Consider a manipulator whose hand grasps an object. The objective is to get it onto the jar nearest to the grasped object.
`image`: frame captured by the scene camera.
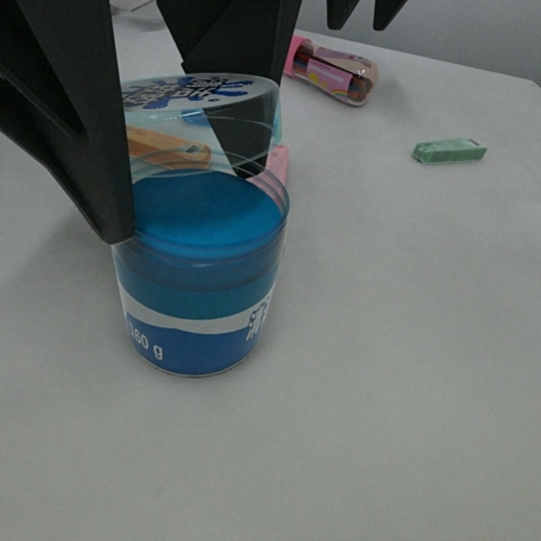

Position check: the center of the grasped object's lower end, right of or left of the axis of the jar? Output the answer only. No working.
left
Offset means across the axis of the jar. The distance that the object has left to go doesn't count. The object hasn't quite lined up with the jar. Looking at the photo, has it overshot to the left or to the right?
It has overshot to the left.
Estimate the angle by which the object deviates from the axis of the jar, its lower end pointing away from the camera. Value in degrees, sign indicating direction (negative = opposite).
-10.1
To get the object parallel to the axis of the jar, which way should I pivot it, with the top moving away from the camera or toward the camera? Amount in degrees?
10.1° toward
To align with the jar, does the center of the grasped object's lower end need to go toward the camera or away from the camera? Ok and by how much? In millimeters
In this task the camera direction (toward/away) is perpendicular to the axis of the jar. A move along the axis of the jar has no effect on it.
7.2 mm toward
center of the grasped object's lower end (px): [184, 140]
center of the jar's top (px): [203, 189]
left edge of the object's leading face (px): [84, 149]
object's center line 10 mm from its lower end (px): [179, 109]
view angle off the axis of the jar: 57.3°
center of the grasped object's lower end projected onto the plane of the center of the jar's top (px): [184, 176]
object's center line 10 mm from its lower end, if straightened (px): [185, 111]
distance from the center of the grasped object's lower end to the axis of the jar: 9.8 mm
